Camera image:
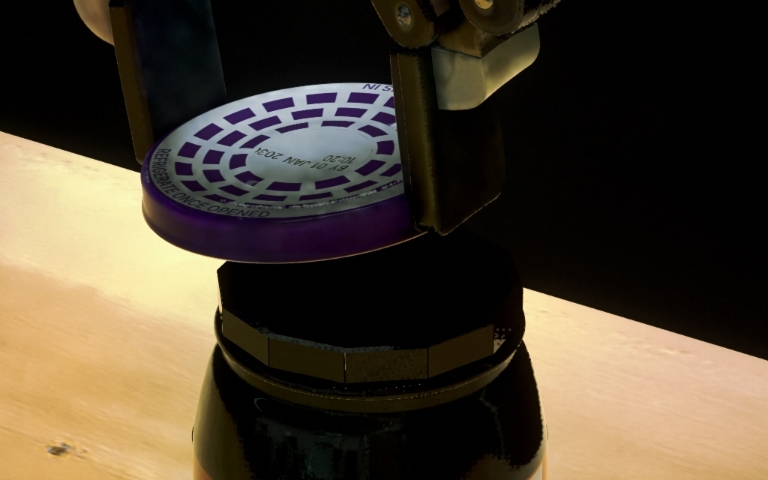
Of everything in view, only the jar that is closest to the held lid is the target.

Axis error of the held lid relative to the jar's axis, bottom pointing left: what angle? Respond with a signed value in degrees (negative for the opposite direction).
-6

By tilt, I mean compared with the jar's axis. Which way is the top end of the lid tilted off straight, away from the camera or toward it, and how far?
Away from the camera, 2 degrees

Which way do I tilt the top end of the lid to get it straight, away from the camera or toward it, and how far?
Toward the camera, 2 degrees

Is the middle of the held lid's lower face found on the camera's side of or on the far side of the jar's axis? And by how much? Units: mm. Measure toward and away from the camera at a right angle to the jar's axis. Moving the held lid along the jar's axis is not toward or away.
Camera's side, 0.9 mm

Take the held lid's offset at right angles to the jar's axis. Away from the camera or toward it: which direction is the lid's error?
Toward the camera.

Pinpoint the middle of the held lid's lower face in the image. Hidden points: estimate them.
(315, 187)

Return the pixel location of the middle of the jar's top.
(369, 279)

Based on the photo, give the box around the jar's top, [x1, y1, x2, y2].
[218, 212, 521, 352]

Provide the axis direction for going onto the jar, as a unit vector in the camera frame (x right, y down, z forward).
[0.01, 0.89, 0.45]

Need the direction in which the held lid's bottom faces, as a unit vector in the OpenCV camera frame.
[0.11, 0.90, 0.42]

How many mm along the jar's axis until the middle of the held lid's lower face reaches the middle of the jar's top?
20.4 mm

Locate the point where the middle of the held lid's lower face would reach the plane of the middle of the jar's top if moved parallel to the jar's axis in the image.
(317, 281)
